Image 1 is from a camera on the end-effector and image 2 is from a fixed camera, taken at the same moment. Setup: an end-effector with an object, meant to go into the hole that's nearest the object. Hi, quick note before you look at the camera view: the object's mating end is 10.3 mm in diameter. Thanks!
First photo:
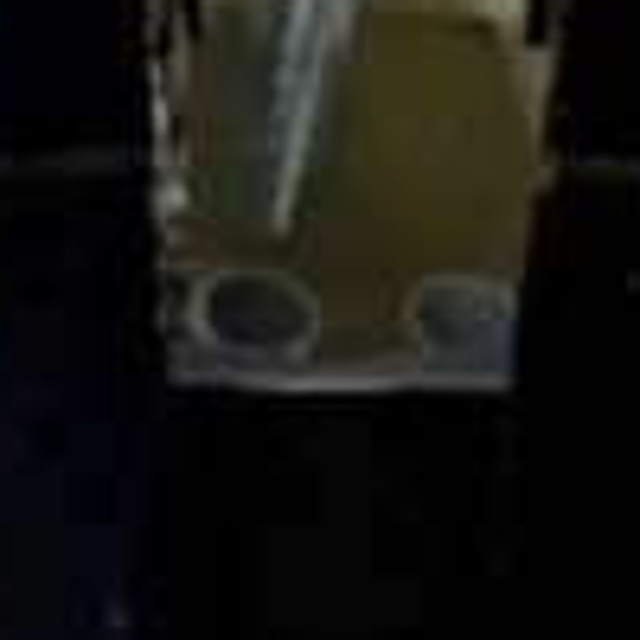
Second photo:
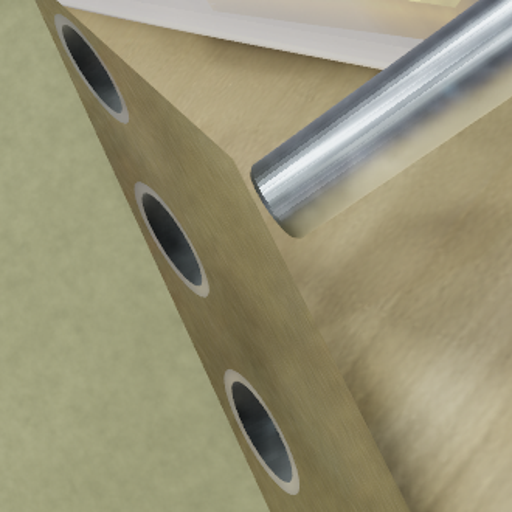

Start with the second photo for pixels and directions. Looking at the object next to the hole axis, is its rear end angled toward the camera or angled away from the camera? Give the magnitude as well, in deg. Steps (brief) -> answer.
If it were straight, the object would be seen about 82° from end-on
It's seen about 79° from end-on
Its rear end leans 82 - 79 = 3° toward the camera, so its leading end points away from the camera
Answer: toward, 3°

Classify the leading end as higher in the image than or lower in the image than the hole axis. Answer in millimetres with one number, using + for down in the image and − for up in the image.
2.8

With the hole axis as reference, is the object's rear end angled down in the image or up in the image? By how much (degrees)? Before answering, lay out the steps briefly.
Leading end at [273, 204]
20 mm back along its center line: [427, 95]
If it were straight, that would be at [433, 104]
The difference has a component of 10.4 px up in the image
At about 9.25 px/mm, that's 10.4 / 9.25 = 1.1 mm
Its rear end leans asin(1.1 / 20) = 3° that way, so its leading end points down in the image
Answer: up, 3°

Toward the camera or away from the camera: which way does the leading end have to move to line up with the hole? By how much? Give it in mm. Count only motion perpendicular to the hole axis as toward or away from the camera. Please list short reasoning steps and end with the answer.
The second photo: leading end at [273, 204], hole at [172, 239]
The first photo: leading end at [263, 204], hole at [256, 313]
Let g be the gap along the axis, d the offset away from the second photo's camera, and s the offset downward in the second photo
s ≈ 2.8 mm
In the second photo it looks 11.9 mm out along the axis: 0.97 g + 0.23 d = 11.9
In the first photo it looks -1.7 mm across the axis (right is positive): -0.64 d + 0.77 s = -1.7
Solving: g = 10.8 mm, d = 6.0 mm
Answer: toward, 6.0 mm
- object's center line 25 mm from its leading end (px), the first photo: [295, 37]
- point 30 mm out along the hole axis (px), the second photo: [413, 86]
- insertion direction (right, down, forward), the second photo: [-0.79, 0.46, 0.40]
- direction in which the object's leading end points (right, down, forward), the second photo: [-0.74, 0.49, 0.45]
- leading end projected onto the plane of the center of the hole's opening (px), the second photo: [194, 253]
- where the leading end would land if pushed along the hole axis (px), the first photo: [249, 272]

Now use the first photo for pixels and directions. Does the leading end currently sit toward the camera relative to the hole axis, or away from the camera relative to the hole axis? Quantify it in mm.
away, 6.5 mm

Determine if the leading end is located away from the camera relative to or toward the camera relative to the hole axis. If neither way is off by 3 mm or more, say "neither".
away
